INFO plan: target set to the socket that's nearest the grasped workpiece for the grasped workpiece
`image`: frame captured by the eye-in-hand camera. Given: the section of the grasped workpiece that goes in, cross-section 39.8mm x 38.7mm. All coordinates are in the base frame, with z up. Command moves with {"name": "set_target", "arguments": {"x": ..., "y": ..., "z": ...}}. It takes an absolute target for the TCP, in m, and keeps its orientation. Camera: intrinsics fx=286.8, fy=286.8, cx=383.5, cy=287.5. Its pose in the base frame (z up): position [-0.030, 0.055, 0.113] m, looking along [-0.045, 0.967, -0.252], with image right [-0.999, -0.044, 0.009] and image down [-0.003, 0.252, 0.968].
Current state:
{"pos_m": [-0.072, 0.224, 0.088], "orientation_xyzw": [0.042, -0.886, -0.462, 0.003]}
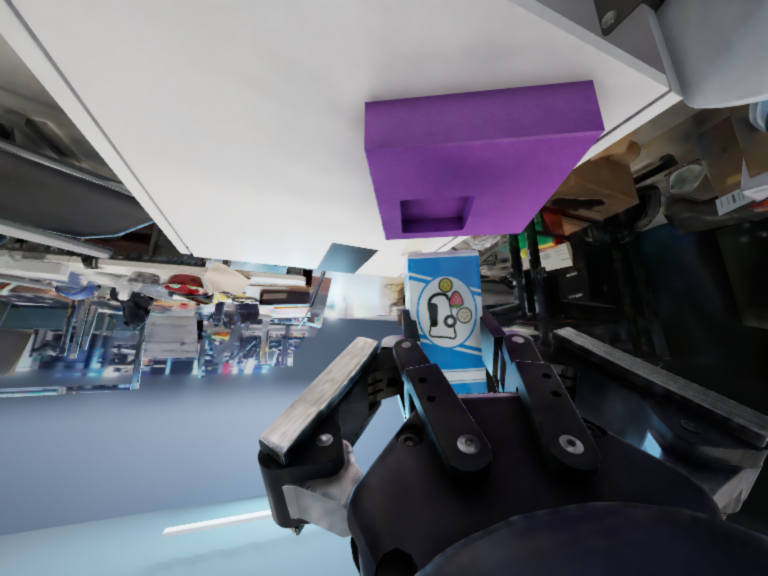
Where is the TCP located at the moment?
[-0.072, 0.224, 0.088]

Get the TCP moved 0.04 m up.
{"name": "set_target", "arguments": {"x": -0.072, "y": 0.224, "z": 0.128}}
